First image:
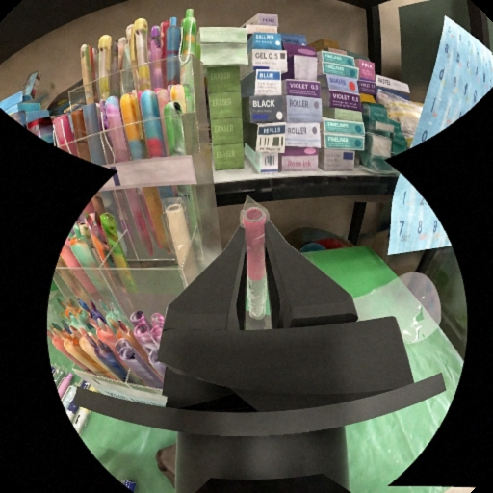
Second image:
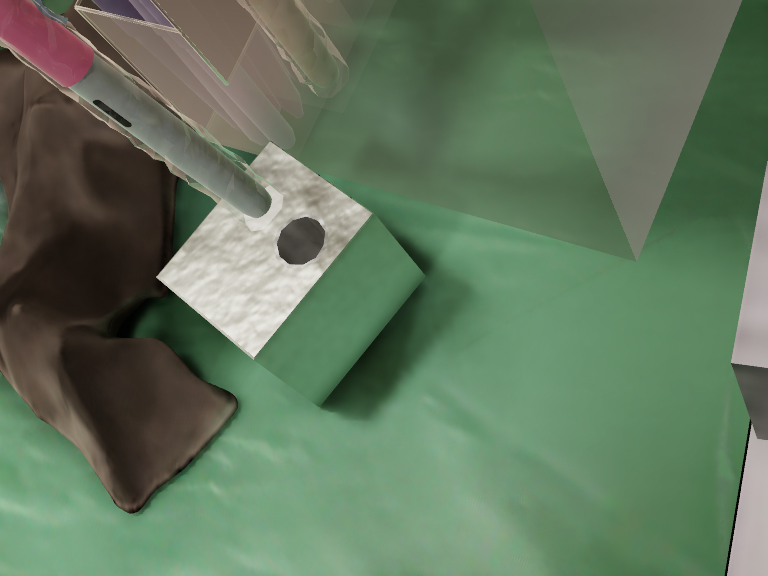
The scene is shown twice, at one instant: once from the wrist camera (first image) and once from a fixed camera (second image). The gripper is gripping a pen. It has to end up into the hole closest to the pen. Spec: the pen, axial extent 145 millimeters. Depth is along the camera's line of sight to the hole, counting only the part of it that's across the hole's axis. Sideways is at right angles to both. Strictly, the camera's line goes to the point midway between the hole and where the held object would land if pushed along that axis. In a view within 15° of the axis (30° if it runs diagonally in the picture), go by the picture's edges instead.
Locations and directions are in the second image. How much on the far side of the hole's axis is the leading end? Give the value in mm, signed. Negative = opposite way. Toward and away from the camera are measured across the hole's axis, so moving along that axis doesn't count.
+2.8
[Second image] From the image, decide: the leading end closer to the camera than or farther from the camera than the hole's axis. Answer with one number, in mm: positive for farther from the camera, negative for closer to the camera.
+2.8
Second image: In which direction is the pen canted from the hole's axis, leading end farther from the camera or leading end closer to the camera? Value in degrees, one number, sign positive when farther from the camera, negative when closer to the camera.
-16
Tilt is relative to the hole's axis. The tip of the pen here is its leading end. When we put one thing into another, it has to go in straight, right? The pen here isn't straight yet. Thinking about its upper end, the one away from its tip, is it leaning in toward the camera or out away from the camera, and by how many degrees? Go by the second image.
Out away from the camera, 16 degrees.
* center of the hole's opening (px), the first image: (257, 323)
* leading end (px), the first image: (257, 312)
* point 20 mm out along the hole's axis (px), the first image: (257, 312)
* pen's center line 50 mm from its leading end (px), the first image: (256, 291)
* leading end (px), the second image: (263, 208)
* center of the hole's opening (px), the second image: (301, 240)
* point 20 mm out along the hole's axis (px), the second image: (276, 216)
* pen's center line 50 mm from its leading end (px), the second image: (153, 125)
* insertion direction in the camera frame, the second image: [0.34, 0.36, 0.87]
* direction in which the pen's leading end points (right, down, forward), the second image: [0.57, 0.43, 0.70]
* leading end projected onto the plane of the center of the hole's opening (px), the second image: (293, 238)
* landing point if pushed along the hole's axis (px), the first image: (257, 325)
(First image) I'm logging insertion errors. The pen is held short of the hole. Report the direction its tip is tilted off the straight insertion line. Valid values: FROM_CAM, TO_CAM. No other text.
FROM_CAM
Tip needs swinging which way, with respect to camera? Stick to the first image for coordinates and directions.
Toward the camera.
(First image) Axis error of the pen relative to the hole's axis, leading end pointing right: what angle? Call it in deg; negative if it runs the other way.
0
